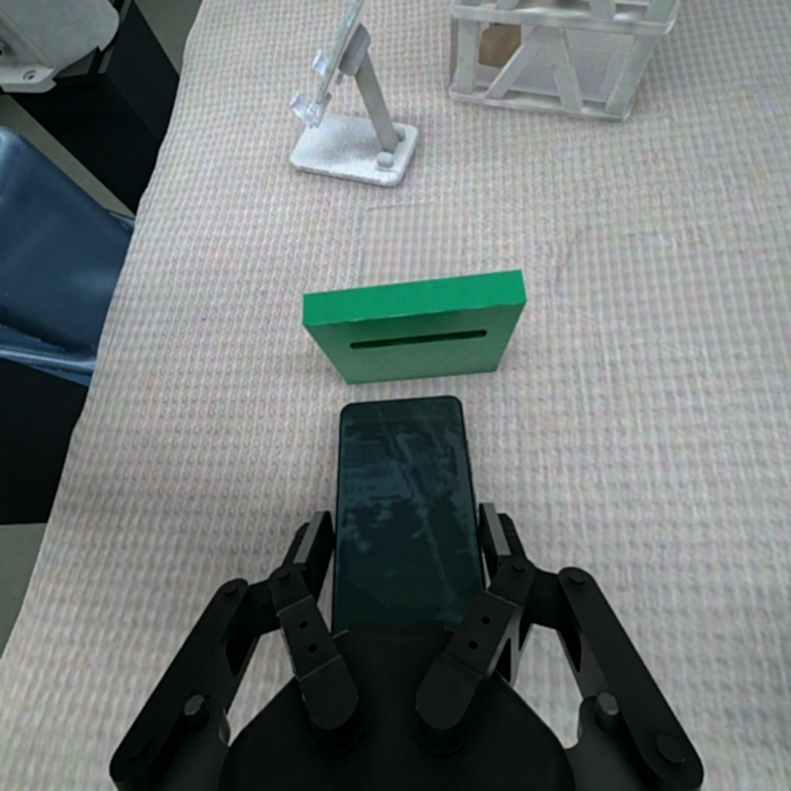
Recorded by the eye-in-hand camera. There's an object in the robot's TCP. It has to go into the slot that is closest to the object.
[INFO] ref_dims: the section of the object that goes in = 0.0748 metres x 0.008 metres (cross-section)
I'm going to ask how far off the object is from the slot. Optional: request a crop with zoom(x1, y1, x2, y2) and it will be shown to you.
zoom(230, 240, 620, 630)
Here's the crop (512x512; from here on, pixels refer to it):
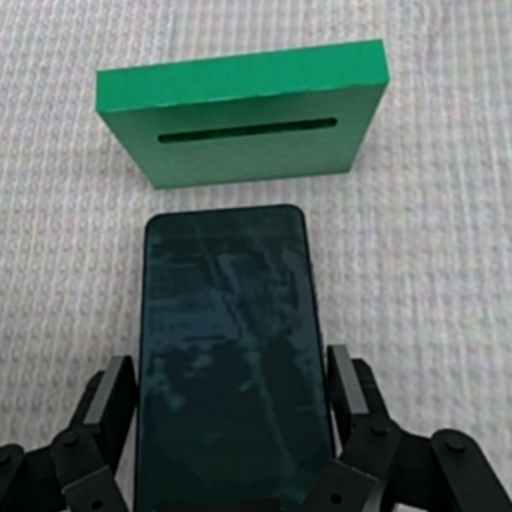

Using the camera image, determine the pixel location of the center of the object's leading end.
(223, 209)

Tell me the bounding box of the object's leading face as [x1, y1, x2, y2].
[154, 201, 295, 217]

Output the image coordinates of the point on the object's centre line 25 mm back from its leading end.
(225, 259)

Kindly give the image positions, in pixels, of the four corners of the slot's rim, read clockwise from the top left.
(155, 135), (338, 117), (335, 127), (160, 143)

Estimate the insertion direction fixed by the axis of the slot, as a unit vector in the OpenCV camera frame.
[-0.05, -0.95, 0.30]

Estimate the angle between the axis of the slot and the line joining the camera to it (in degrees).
64

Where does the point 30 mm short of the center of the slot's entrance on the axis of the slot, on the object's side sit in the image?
(251, 198)

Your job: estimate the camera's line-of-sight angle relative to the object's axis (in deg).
63

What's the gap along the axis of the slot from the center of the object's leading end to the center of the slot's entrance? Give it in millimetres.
24.7 mm

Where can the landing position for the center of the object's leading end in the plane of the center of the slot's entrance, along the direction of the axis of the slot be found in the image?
(220, 161)

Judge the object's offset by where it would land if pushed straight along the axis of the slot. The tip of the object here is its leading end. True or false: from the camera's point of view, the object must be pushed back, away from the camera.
False

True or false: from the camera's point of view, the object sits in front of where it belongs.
False

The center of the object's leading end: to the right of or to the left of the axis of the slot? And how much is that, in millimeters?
12.3 mm left

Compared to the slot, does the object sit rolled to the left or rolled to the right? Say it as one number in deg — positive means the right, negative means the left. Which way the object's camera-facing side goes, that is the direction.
+1

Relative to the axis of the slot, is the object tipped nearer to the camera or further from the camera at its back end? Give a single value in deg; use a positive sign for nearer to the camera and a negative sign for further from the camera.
+10

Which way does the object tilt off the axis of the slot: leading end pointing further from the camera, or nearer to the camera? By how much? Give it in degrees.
10 degrees further
